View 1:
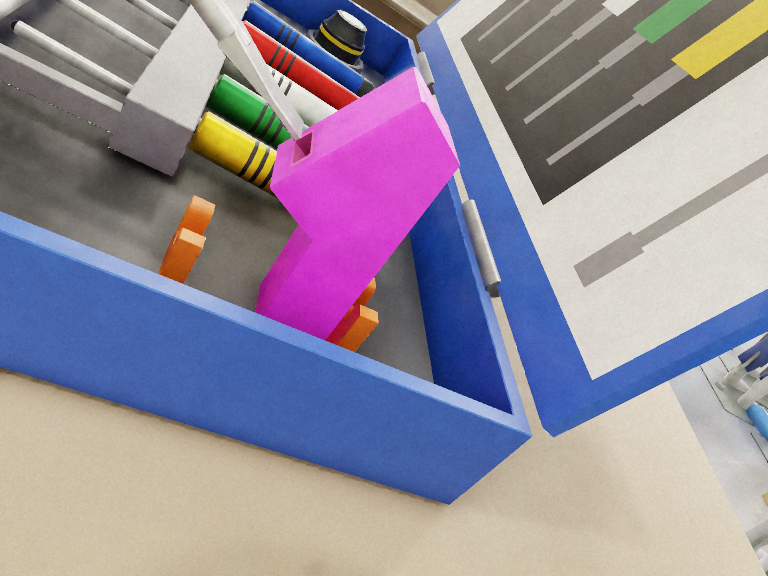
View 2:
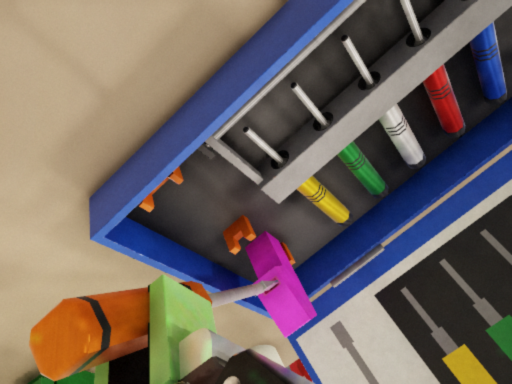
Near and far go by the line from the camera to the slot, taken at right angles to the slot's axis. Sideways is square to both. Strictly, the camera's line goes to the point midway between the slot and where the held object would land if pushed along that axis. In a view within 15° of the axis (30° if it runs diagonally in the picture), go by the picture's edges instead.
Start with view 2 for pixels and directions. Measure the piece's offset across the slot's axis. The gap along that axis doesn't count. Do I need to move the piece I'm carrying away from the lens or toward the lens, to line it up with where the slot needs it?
I need to move it away from the lens.
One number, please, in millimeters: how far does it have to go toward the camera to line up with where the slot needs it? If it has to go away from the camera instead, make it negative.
-2.8 mm
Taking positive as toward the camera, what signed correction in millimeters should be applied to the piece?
-2.8 mm
